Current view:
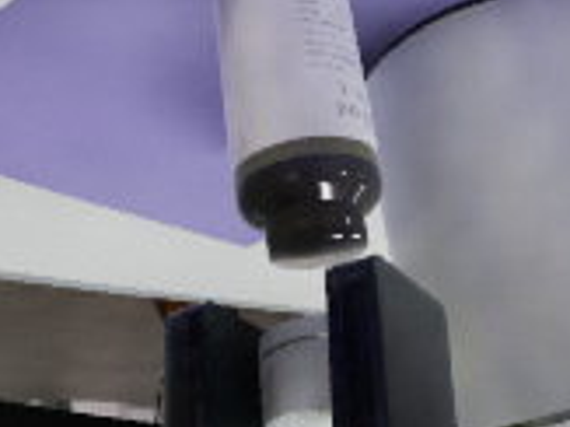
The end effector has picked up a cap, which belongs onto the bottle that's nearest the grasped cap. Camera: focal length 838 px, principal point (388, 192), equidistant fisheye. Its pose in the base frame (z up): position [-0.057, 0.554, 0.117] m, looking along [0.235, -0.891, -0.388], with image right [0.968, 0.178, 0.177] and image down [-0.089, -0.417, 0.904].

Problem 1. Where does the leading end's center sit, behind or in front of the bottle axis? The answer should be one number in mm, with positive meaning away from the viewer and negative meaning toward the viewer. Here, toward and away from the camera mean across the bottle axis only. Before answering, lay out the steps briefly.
Leading end at (334, 340), bottle at (318, 252)
Gap along the axis ≈ 15.6 mm
Pushed straight on, it lands at (318, 240)
Its miss has a component of 11.5 px toward the viewer
Scale that way ≈ 2.23 px/mm
Offset = 11.5 / 2.23 = 5.2 mm
Answer: -5.2
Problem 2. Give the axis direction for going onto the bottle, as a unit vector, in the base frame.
[0.00, 0.00, -1.00]
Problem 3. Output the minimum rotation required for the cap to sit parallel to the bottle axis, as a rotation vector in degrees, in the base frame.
[8, 7, 0]
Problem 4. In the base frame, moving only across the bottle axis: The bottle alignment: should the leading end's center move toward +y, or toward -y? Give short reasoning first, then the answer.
Move to the right ≈ -0.1 mm, along [0.99, 0.16, 0.00]
Move away from the viewer ≈ 5.2 mm, along [0.16, -0.99, 0.00]
y: -0.1 × 0.16 + 5.2 × -0.99 = -5.2 mm
Answer: -y
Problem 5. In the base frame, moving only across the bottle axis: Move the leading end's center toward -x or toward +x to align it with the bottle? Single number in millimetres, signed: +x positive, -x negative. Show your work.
Move to the right ≈ -0.1 mm, along [0.99, 0.16, 0.00]
Move away from the viewer ≈ 5.2 mm, along [0.16, -0.99, 0.00]
x: -0.1 × 0.99 + 5.2 × 0.16 = 0.7 mm
Answer: 0.7
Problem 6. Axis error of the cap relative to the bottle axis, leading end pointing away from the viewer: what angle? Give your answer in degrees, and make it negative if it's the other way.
9
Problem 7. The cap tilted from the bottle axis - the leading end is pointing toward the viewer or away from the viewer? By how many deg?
9° away
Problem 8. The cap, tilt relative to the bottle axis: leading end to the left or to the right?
right
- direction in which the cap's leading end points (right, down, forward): [-0.08, -0.84, 0.53]
